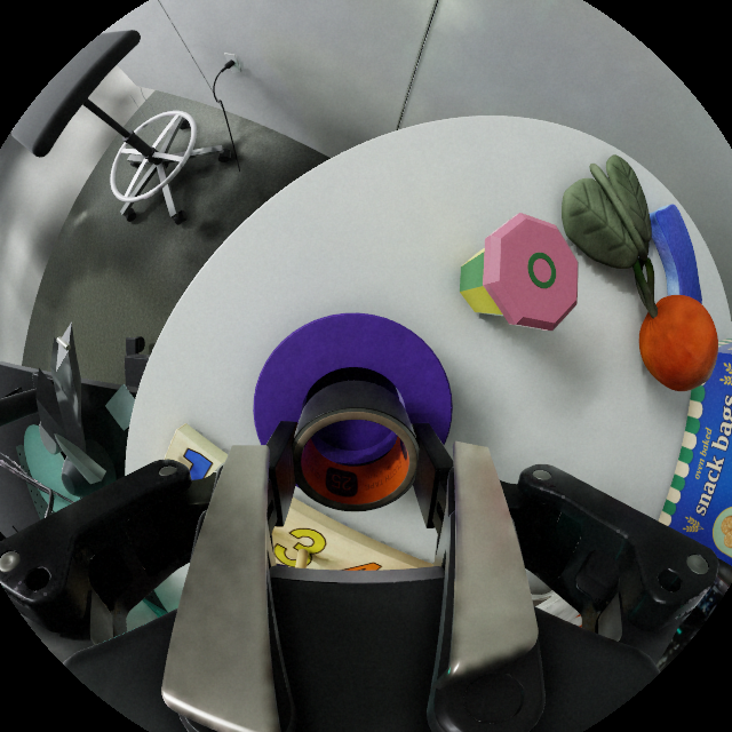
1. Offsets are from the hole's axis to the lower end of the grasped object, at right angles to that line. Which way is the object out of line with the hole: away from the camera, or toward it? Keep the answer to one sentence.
It is out of line away from the camera.

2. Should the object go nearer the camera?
Yes

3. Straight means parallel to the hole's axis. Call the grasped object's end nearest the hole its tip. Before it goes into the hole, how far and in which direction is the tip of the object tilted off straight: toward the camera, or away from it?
8° toward the camera

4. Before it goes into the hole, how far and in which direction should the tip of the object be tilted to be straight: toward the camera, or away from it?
8° away from the camera

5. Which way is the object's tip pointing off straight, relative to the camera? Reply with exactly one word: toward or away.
toward

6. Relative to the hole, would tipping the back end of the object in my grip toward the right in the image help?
Yes

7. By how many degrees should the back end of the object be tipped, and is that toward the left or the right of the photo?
2°, toward the right.

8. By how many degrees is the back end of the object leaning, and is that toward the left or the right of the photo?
2°, toward the left.
